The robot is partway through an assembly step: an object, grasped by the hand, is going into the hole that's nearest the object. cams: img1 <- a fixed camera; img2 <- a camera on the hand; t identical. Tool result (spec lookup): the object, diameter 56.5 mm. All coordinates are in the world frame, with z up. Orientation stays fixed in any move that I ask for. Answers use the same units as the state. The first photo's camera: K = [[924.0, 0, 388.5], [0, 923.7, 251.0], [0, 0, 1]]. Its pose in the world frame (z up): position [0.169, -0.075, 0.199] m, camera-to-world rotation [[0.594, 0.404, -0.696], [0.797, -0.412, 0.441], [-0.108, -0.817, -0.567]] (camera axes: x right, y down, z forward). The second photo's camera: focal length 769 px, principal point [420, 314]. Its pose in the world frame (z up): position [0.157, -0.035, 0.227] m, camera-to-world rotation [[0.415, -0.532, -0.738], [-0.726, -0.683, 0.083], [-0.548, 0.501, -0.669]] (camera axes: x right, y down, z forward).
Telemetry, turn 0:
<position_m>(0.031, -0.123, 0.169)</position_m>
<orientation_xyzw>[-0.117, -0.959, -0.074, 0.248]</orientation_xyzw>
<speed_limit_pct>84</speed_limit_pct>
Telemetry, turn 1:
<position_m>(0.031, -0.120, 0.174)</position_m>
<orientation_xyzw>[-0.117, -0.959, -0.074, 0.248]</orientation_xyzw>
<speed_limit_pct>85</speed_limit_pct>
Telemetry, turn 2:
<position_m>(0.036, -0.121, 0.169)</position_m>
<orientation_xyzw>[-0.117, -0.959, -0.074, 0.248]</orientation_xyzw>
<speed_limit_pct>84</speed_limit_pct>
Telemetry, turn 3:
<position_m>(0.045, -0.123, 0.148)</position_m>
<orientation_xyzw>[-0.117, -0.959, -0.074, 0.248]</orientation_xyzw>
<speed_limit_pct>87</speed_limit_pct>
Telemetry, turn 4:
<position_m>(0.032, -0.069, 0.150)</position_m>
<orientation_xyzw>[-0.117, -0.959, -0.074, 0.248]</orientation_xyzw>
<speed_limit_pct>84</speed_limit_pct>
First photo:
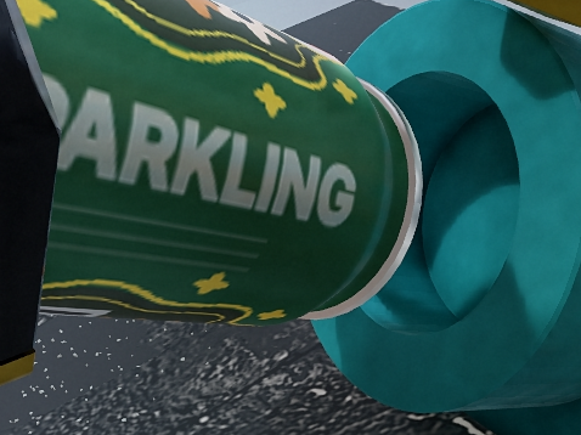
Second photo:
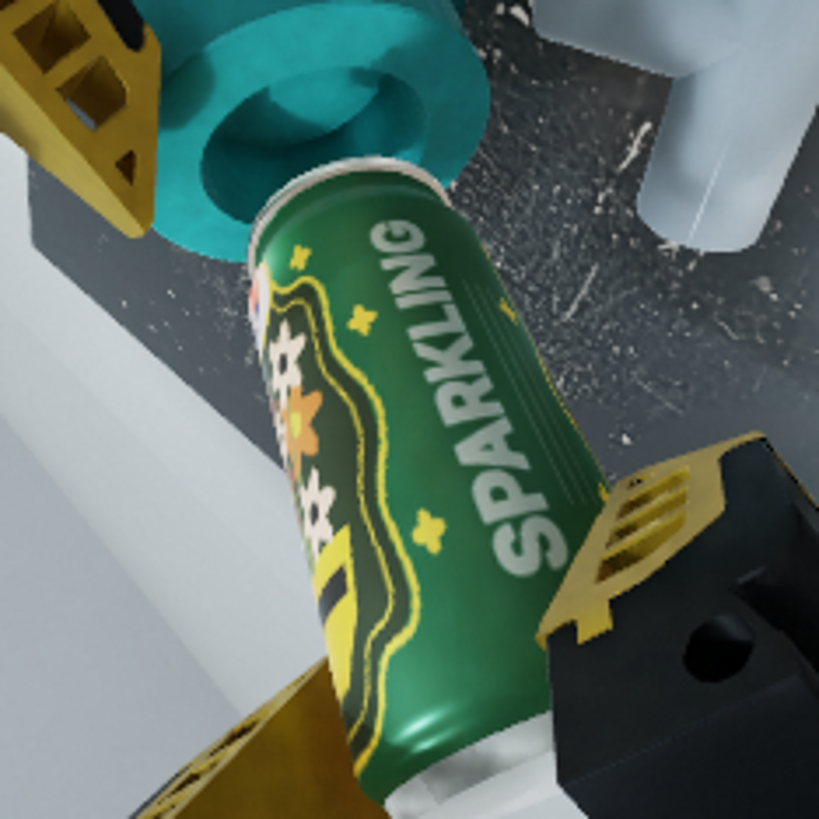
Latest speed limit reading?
84%
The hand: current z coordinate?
0.150
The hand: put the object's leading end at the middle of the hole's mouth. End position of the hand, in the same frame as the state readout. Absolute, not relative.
(0.036, -0.047, 0.140)
